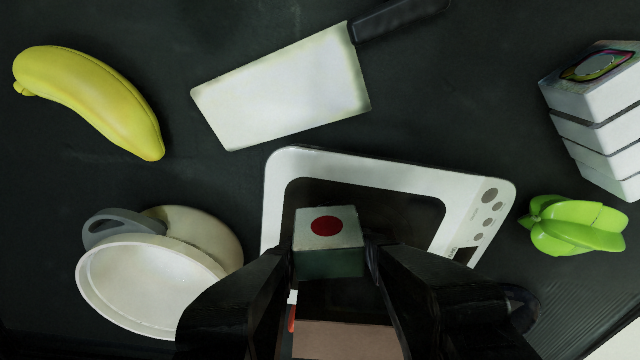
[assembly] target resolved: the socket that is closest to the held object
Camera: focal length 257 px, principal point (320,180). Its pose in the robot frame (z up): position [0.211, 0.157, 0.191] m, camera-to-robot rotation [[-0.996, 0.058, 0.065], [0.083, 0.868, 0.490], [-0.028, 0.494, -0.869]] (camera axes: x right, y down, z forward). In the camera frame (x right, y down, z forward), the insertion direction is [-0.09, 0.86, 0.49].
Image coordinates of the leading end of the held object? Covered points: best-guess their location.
(328,253)

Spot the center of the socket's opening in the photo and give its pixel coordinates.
(362,277)

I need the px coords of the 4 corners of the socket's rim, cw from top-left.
(329,249), (388,254), (404,311), (329,305)

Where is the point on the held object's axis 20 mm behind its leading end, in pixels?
(326,227)

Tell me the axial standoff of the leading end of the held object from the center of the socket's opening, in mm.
4.3 mm

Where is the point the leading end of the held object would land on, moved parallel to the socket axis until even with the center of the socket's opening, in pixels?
(327,258)

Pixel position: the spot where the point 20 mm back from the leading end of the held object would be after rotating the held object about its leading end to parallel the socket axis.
(332,228)

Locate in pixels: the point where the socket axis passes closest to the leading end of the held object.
(363,272)

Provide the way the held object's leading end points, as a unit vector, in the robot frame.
[0.02, 1.00, 0.01]

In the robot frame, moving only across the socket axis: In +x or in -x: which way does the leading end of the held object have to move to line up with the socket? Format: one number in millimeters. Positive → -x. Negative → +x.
19.8

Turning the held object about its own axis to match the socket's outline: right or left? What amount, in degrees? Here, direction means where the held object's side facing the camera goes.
left, 3.0 degrees

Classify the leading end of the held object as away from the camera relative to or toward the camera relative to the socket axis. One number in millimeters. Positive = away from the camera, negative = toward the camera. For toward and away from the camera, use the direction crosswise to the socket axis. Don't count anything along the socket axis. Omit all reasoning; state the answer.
7.5

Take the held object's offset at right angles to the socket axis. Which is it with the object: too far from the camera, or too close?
Too far from the camera, 7.5 mm.

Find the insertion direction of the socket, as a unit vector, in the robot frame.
[0.17, 0.99, 0.00]

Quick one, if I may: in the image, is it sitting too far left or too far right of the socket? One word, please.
left

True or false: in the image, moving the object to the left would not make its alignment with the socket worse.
False

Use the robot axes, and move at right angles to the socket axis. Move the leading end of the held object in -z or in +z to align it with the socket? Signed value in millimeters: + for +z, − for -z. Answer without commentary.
11.8
